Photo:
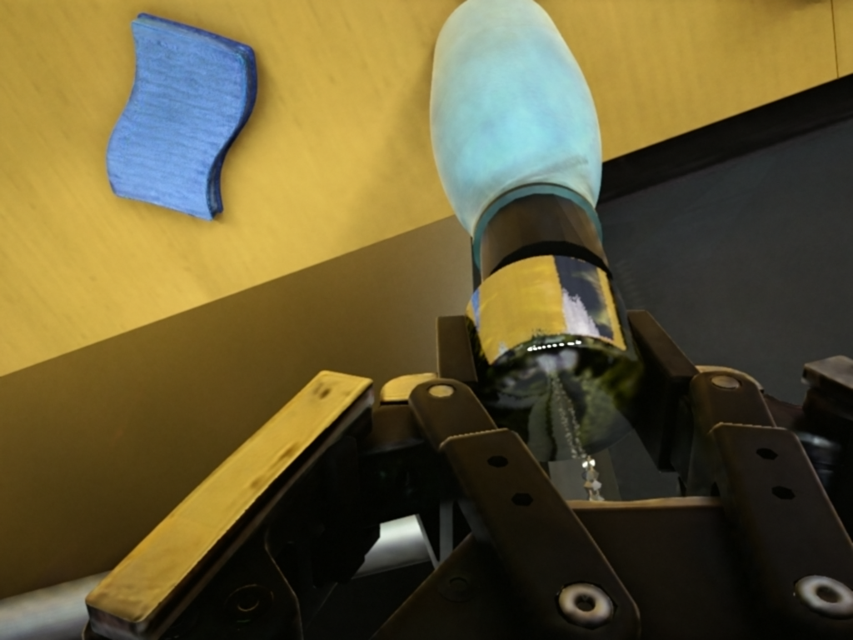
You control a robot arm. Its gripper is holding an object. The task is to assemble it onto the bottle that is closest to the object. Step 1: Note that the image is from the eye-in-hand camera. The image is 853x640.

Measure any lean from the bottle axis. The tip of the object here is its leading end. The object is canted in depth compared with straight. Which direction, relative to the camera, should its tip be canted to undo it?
Away from the camera
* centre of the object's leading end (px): (542, 319)
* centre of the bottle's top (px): (548, 299)
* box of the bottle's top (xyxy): [482, 240, 614, 351]
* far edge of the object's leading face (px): (554, 373)
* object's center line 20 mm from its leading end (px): (553, 376)
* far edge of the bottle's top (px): (559, 350)
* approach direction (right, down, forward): [0.03, -0.56, 0.83]
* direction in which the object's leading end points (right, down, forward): [0.01, -0.65, 0.76]
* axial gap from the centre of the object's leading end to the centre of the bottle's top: 8 mm
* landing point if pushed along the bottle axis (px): (539, 301)
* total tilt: 7 deg
